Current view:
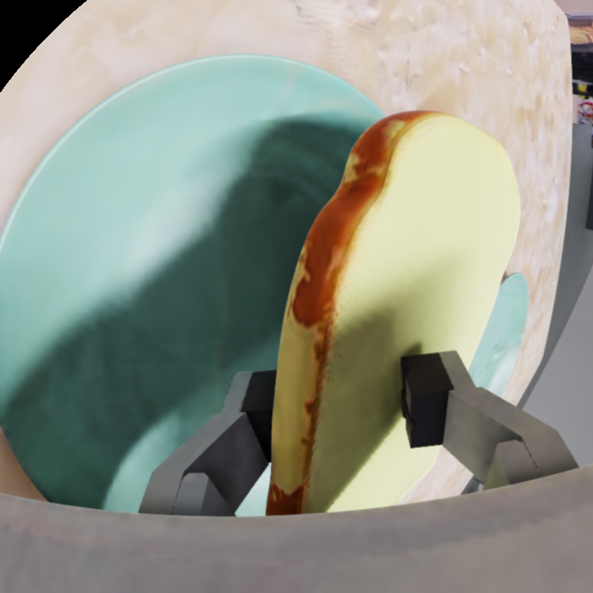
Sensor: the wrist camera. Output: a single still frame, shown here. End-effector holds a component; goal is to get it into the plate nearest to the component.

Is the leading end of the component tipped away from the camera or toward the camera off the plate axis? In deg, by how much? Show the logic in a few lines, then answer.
Leading end at x=402, y=350
10 mm back along its center line: x=429, y=360
If it were straight, that would be at x=428, y=360
The difference has a component of 0.9 px away from the camera
At about 1.38 px/mm, that's 0.9 / 1.38 = 0.7 mm
Its tail end leans asin(0.7 / 10) = 4° that way, so its leading end points toward the camera
Answer: 4° toward

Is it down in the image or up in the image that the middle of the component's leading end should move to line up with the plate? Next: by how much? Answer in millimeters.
14.0 mm down

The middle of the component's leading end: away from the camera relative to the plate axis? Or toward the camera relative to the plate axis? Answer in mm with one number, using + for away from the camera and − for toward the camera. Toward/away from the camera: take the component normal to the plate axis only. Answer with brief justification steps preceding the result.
Leading end at x=402, y=350, plate at x=286, y=345
Gap along the axis ≈ 26.5 mm
Pushed straight in, it lands at x=345, y=327
Its miss has a component of 46.1 px away from the camera
Scale that way ≈ 2.01 px/mm
Offset = 46.1 / 2.01 = 22.9 mm
Answer: 22.9

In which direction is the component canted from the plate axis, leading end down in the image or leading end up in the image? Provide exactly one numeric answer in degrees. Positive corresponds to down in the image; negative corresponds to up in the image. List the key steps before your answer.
Leading end at x=402, y=350
10 mm back along its center line: x=429, y=360
If it were straight, that would be at x=428, y=360
The difference has a component of 0.6 px up in the image
At about 3.17 px/mm, that's 0.6 / 3.17 = 0.2 mm
Its tail end leans asin(0.2 / 10) = 1° that way, so its leading end points down in the image
Answer: 1
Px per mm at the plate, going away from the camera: 2.3
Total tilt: 4°
